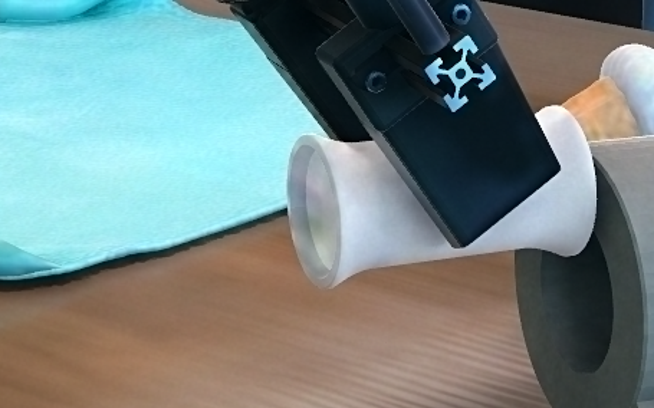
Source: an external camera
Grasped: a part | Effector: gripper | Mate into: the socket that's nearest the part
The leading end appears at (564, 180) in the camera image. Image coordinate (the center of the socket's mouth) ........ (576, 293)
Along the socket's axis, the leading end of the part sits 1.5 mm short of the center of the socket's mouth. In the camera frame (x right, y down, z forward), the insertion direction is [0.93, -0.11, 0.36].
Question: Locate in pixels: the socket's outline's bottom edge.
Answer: (585, 375)
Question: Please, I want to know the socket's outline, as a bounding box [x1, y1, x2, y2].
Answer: [540, 211, 613, 375]
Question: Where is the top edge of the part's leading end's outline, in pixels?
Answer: (554, 105)
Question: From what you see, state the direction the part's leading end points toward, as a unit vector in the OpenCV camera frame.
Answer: [0.93, -0.13, 0.35]
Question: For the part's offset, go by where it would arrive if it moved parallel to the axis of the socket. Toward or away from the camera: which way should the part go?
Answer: Away from the camera
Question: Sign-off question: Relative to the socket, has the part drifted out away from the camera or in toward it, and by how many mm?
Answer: In toward the camera, 3.7 mm
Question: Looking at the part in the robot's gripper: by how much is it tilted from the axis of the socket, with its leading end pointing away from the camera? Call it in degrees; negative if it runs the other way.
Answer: -0.5
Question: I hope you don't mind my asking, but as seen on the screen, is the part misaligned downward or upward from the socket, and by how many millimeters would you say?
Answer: Upward, 22.1 mm
